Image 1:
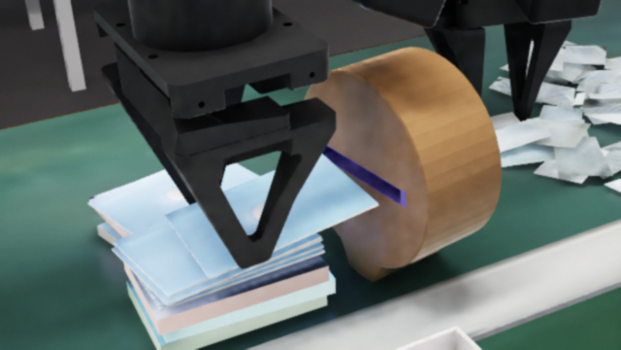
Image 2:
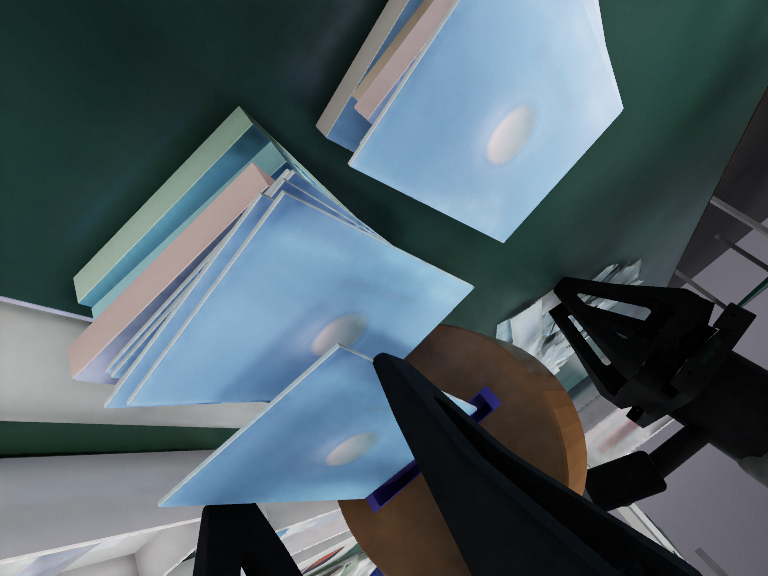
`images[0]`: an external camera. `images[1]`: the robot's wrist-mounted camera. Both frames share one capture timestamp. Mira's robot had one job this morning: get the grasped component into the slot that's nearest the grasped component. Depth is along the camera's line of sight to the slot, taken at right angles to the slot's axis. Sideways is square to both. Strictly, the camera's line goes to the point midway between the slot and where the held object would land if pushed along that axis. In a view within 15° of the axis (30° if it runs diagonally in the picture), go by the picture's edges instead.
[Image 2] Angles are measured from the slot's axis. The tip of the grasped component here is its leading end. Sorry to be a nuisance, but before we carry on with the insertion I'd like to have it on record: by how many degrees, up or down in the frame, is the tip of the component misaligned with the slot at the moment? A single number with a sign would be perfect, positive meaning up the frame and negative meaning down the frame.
-9°
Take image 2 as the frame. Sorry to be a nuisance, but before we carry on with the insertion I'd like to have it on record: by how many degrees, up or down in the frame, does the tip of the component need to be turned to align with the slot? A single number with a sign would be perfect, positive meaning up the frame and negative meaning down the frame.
+9°
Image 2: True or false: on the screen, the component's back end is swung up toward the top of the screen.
True
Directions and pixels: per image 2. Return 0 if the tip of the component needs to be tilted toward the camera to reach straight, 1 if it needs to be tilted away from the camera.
0
